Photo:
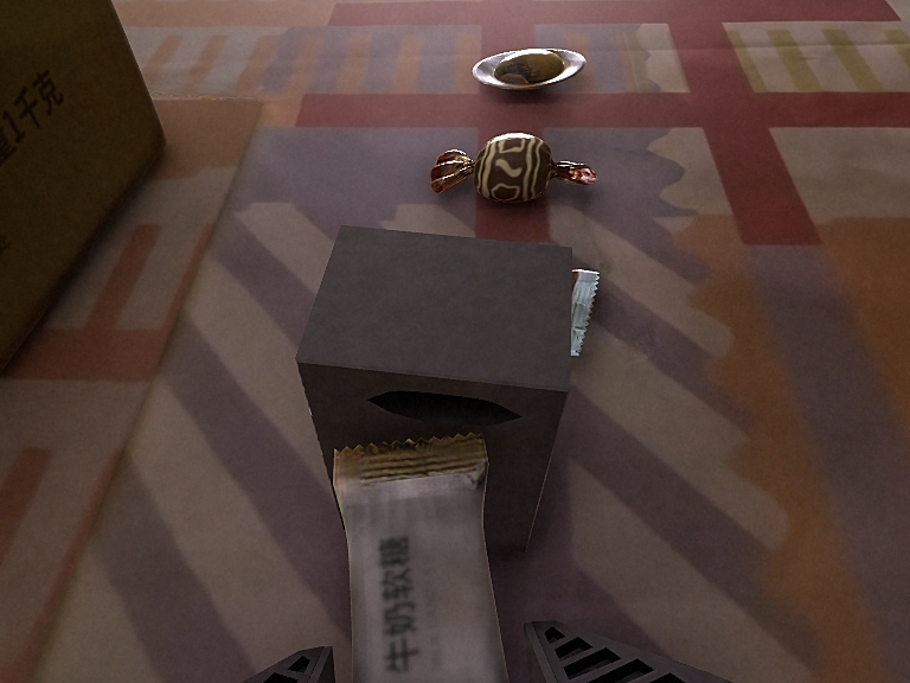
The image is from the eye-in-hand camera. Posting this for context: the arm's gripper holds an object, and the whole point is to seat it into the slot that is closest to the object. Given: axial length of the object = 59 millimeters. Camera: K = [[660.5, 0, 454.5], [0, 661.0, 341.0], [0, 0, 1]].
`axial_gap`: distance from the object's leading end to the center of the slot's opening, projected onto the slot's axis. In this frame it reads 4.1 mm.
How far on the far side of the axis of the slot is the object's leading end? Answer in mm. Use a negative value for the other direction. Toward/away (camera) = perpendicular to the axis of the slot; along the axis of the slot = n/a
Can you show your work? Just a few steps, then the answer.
Leading end at [409, 439], slot at [443, 409]
Gap along the axis ≈ 4.1 mm
Pushed straight in, it lands at [412, 418]
Its miss has a component of 14.4 px further from the camera
Scale that way ≈ 3.15 px/mm
Offset = 14.4 / 3.15 = 4.6 mm
Final answer: 4.6
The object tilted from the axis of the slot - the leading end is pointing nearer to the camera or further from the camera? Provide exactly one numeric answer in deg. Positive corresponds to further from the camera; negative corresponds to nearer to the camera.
-1
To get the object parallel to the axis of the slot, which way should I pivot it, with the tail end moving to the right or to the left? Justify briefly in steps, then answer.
Leading end at [409, 439]
30 mm back along its center line: [427, 627]
If it were straight, that would be at [373, 624]
The difference has a component of 53.1 px to the right
At about 7.09 px/mm, that's 53.1 / 7.09 = 7.5 mm
Its tail end leans asin(7.5 / 30) = 14° that way, so its leading end points to the left
Final answer: Left
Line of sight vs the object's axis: 62 deg
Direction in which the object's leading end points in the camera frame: [-0.13, -0.80, 0.58]
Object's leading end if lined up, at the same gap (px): [440, 430]
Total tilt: 15 deg
